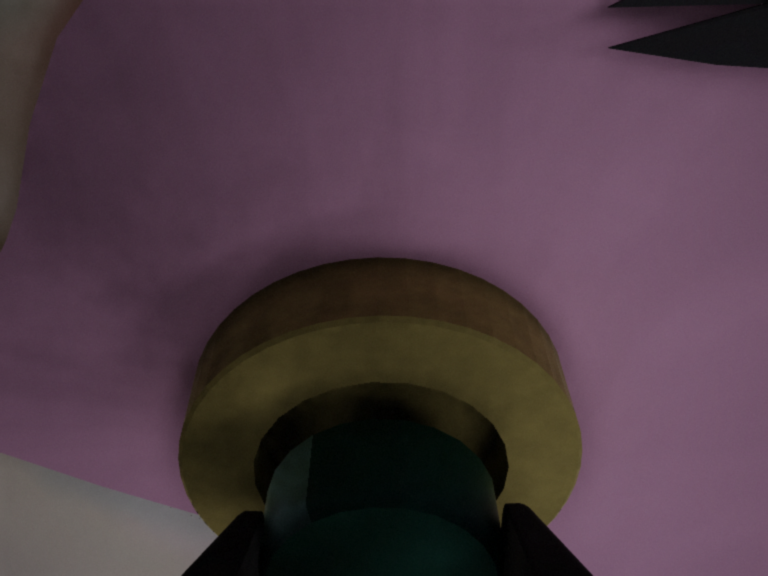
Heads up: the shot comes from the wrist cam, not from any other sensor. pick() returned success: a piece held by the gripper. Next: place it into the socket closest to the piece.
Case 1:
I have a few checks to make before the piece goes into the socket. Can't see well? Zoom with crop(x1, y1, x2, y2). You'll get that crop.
crop(160, 146, 590, 576)
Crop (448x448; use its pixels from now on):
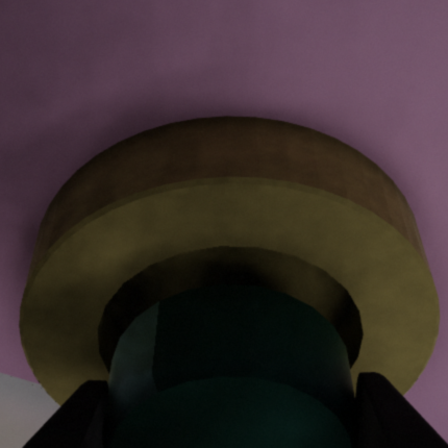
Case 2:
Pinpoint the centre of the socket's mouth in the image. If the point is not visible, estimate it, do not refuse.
(230, 343)
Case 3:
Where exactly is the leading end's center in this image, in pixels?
(230, 375)
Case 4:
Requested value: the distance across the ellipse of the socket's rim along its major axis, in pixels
266 px
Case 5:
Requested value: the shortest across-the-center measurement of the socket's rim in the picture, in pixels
177 px
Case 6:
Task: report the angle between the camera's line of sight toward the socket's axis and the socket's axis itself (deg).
50°
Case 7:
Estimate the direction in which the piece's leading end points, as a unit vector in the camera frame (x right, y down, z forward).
[-0.01, -0.52, 0.85]
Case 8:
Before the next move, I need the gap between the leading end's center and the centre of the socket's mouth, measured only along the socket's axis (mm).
2.5 mm
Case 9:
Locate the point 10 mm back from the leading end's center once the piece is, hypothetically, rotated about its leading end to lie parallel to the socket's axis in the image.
(232, 436)
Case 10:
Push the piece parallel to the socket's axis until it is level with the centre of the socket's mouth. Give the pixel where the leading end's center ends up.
(230, 362)
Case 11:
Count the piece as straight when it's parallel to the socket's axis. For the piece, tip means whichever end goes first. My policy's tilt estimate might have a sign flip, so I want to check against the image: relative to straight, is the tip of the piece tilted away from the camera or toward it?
The tip is tilted away from the camera.
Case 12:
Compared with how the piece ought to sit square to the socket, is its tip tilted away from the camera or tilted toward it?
Away from the camera
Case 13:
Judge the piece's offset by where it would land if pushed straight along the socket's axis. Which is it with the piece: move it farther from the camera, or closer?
Move it closer to the camera, 4.1 mm.
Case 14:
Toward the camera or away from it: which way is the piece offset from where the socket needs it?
Away
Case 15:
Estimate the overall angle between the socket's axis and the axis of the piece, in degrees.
5°
